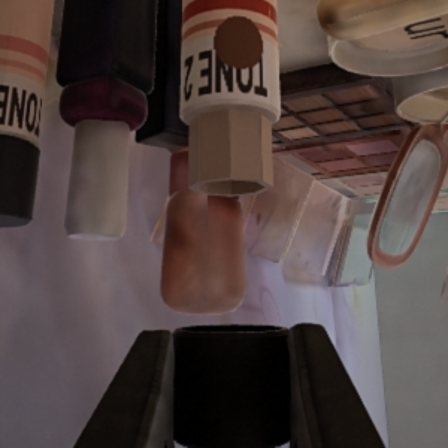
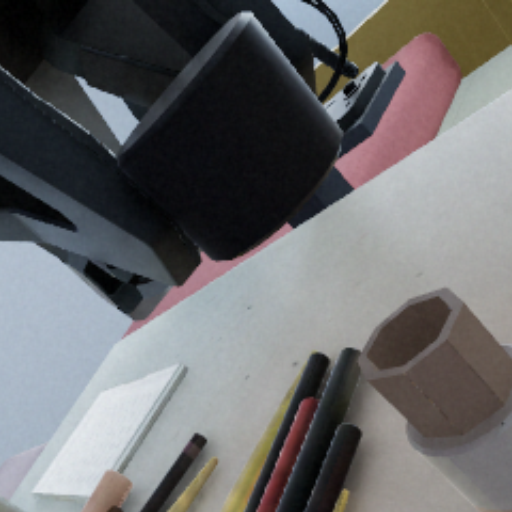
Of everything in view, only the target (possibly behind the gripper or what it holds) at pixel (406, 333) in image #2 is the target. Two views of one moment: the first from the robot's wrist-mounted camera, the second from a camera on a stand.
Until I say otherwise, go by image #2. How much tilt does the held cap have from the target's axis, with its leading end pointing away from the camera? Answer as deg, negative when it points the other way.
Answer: 4.3
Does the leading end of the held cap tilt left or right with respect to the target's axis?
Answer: Left
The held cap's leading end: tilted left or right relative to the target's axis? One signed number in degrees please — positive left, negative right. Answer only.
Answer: 1.6
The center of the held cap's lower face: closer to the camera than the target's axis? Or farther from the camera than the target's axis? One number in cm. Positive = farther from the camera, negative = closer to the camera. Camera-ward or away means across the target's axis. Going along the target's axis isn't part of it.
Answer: 0.14
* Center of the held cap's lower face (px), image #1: (231, 328)
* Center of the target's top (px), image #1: (230, 187)
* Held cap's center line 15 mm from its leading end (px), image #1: (232, 429)
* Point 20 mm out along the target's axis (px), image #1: (231, 305)
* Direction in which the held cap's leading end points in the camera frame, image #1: [-0.01, -0.96, 0.29]
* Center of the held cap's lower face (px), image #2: (274, 199)
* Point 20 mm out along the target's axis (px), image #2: (301, 221)
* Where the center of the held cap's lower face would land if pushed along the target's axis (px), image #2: (399, 332)
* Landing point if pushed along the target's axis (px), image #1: (230, 185)
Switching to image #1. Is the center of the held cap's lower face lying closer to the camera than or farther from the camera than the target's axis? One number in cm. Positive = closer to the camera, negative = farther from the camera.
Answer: 0.15
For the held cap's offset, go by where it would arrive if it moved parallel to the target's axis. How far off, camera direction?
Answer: 1.5 mm too close to the camera.
